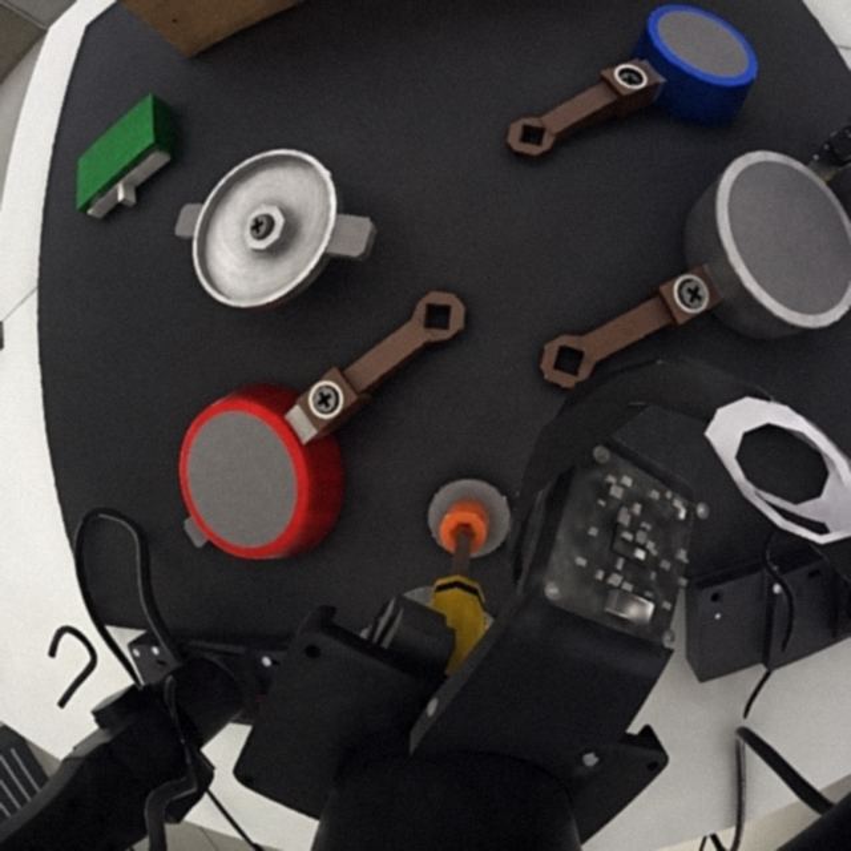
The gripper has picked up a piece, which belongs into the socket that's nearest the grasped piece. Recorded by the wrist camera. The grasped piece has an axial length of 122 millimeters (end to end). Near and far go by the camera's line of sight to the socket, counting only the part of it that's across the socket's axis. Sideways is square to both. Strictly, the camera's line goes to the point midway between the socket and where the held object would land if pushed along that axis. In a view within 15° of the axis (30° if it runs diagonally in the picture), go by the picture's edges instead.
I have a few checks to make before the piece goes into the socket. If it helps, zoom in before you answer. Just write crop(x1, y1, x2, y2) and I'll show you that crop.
crop(400, 490, 540, 630)
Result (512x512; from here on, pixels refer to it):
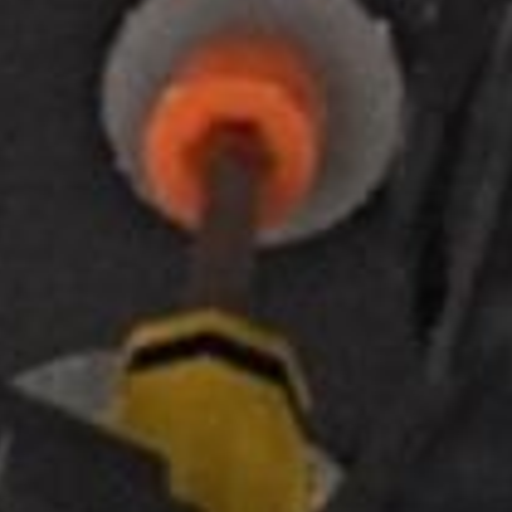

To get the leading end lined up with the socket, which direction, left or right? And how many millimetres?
Left, 1.3 mm

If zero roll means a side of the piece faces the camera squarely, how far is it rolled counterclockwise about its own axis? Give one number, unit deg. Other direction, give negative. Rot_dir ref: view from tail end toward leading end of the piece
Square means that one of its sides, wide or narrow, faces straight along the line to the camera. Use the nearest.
-20.2

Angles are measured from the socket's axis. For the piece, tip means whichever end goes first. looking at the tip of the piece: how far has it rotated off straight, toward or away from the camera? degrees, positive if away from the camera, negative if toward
-7.8°

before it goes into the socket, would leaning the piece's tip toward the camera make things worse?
yes

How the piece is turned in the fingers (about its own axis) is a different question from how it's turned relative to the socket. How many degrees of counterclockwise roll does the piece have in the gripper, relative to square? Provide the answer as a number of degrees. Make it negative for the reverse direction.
1.4

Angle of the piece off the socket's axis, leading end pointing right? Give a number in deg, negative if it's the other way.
-7.0

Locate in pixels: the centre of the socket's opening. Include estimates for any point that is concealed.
(228, 156)

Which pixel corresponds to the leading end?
(236, 159)

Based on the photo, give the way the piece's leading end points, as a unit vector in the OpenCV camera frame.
[0.14, -0.23, 0.96]

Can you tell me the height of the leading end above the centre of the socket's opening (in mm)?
1.9 mm

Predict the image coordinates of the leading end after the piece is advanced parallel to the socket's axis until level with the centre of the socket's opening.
(237, 156)
